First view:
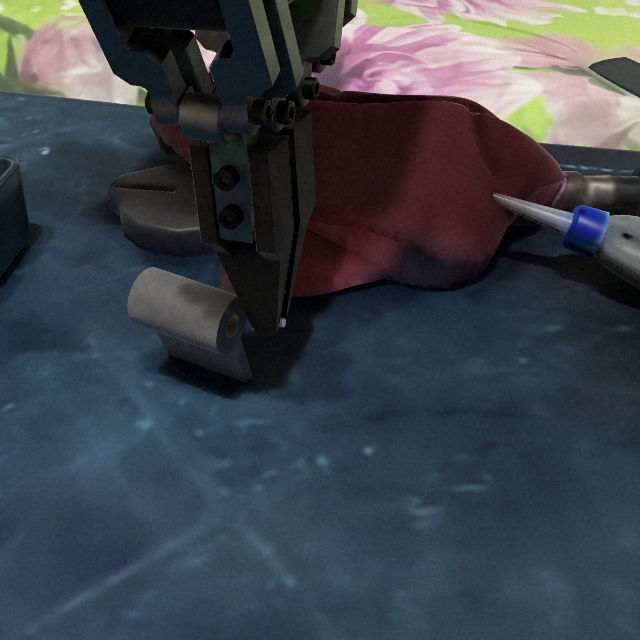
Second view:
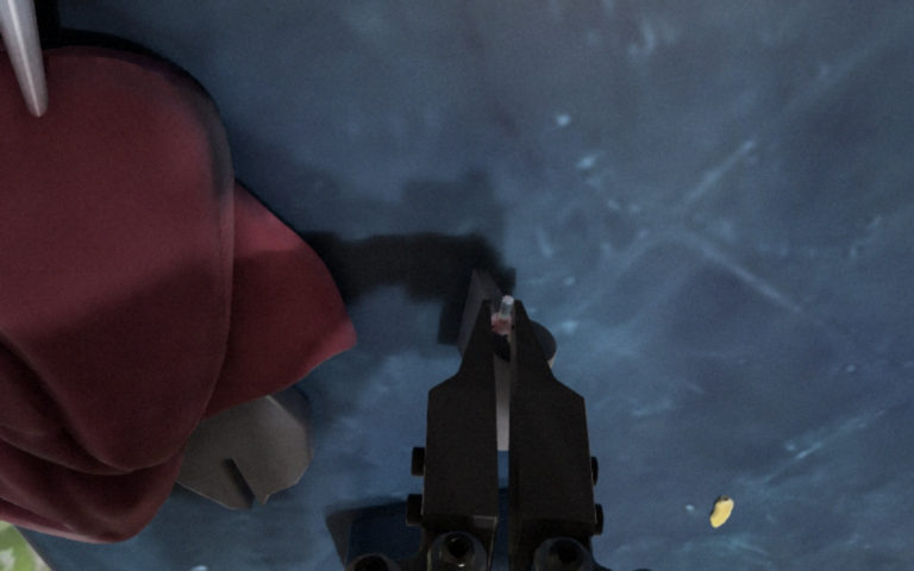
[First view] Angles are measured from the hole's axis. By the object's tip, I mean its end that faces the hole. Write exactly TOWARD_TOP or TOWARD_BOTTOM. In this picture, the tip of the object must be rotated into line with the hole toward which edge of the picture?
TOWARD_TOP
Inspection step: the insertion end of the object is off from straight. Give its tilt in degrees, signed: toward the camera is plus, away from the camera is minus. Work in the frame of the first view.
-7°
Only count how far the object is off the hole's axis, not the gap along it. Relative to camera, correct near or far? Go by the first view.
Near
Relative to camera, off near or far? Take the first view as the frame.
Far
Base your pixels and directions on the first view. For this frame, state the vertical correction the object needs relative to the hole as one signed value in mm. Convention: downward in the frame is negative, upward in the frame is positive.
-3.4 mm
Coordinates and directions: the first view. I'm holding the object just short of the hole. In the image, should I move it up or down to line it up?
down
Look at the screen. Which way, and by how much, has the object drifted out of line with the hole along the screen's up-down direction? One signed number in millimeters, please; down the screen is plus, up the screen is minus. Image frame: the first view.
-3.4 mm
